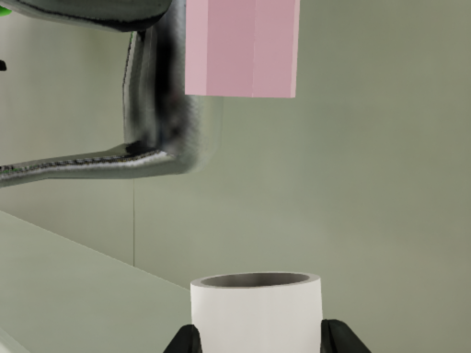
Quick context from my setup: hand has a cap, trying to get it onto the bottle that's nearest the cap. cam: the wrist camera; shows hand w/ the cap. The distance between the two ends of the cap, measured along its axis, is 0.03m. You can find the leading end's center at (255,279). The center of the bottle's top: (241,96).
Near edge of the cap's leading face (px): (254,288)
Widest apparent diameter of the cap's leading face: 130 px
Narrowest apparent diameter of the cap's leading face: 16 px
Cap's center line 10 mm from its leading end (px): (257,334)
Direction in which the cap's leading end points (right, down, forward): [-0.05, -1.00, 0.07]
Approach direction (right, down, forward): [0.03, -0.99, -0.16]
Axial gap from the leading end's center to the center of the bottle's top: 33.1 mm
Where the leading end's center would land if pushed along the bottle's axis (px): (261,96)
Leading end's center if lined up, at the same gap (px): (235,286)
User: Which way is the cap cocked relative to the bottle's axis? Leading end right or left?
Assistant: Left
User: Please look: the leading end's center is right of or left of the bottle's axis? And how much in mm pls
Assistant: Right, 3.4 mm
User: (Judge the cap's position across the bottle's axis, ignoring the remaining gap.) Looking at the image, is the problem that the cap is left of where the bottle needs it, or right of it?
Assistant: It's right of it.
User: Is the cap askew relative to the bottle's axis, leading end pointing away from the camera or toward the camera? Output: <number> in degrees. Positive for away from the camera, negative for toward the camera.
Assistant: +13
